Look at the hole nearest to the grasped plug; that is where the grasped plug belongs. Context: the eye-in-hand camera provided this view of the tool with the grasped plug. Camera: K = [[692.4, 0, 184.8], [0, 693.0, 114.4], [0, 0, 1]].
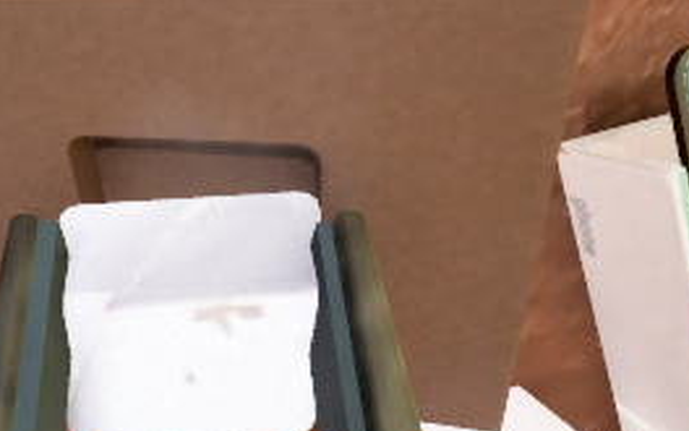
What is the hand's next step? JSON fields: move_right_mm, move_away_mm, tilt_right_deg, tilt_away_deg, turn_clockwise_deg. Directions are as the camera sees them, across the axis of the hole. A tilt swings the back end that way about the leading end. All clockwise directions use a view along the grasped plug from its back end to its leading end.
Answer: {"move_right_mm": -1.2, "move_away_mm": -2.5, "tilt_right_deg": -14, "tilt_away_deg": 4, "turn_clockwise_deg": -4}
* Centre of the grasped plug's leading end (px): [189, 274]
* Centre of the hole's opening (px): [196, 232]
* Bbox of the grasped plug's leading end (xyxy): [46, 184, 312, 346]
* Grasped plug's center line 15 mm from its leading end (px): [188, 344]
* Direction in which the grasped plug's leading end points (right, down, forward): [0.01, -0.61, 0.79]
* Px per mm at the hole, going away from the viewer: 3.4
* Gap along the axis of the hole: 8 mm
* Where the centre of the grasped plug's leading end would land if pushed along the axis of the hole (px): [199, 242]
